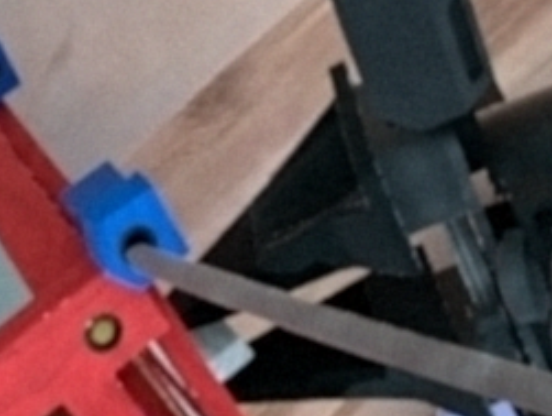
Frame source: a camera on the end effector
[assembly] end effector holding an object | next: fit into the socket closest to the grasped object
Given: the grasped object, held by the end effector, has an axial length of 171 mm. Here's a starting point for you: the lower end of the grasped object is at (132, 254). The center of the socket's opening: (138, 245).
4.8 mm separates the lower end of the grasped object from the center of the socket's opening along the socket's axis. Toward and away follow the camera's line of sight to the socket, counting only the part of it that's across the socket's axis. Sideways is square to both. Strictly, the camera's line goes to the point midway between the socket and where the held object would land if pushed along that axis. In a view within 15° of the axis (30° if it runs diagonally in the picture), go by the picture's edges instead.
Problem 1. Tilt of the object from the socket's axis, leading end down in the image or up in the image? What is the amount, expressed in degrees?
Down, 13°

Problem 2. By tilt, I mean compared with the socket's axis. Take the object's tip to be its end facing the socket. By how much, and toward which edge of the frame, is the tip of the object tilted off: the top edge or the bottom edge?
13° toward the bottom edge

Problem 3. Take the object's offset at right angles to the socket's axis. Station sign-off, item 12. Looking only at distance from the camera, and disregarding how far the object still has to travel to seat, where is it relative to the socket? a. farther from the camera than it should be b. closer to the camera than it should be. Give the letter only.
b

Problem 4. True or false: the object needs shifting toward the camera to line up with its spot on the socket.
False
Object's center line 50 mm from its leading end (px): (294, 313)
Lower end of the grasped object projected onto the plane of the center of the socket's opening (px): (122, 243)
